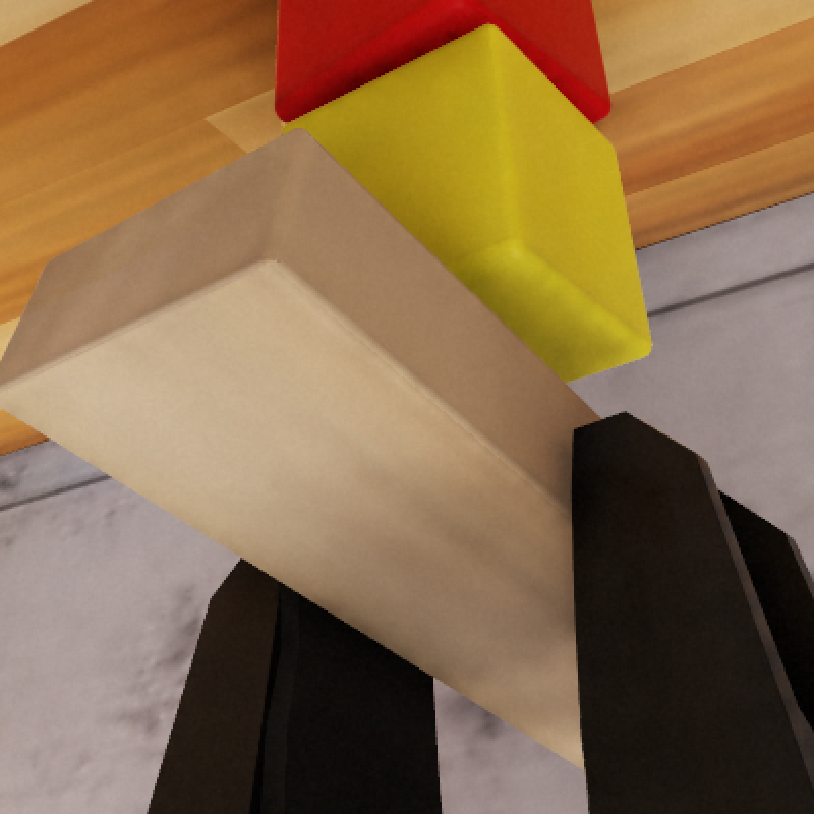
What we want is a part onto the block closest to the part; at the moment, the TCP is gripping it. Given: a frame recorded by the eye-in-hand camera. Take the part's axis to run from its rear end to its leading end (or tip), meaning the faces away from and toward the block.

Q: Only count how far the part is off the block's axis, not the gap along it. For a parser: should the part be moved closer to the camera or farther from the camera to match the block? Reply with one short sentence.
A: It should be moved closer to the camera.
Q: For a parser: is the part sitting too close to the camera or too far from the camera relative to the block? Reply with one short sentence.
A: It is too far from the camera.
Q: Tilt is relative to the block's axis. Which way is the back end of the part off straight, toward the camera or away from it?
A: Toward the camera, by 12.1°.
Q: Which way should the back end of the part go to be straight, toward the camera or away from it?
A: Away from the camera, by 12.1°.
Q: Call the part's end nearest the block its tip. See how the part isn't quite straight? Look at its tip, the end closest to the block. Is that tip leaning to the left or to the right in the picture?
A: Right
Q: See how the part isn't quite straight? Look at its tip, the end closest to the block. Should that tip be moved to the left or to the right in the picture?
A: Left
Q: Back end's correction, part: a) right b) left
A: a
